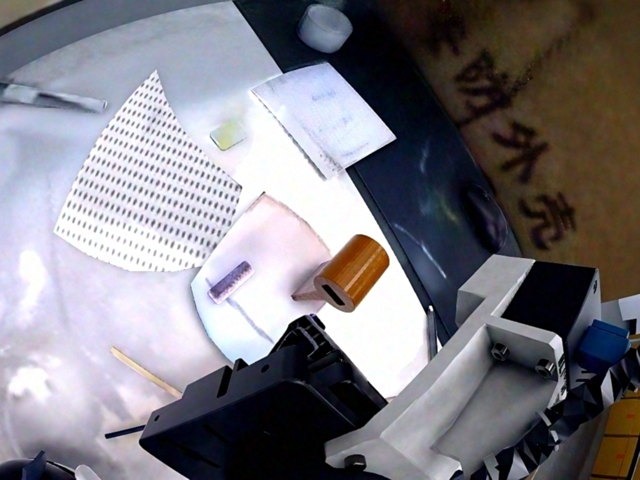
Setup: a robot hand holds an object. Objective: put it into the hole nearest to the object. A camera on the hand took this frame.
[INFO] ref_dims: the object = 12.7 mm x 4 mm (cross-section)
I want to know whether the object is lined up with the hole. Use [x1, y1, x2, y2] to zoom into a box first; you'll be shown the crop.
[290, 260, 390, 360]
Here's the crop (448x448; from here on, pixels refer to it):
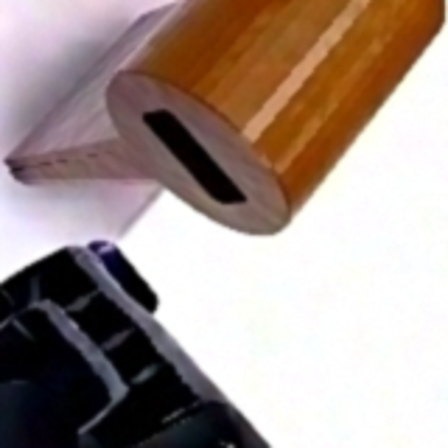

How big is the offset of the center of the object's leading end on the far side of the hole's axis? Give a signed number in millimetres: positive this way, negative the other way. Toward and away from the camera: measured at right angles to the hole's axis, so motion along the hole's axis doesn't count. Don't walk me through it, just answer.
-2.9

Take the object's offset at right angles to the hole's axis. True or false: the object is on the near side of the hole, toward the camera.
True

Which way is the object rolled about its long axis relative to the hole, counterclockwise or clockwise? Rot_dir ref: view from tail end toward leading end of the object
clockwise

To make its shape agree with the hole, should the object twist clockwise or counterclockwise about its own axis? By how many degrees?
counterclockwise, 8 degrees
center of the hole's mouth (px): (193, 158)
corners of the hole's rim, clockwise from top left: (137, 114), (168, 108), (251, 202), (217, 204)
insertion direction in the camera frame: [0.62, -0.62, 0.48]

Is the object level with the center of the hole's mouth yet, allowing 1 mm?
no
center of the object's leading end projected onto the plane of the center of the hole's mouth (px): (217, 167)
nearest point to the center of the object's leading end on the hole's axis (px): (107, 256)
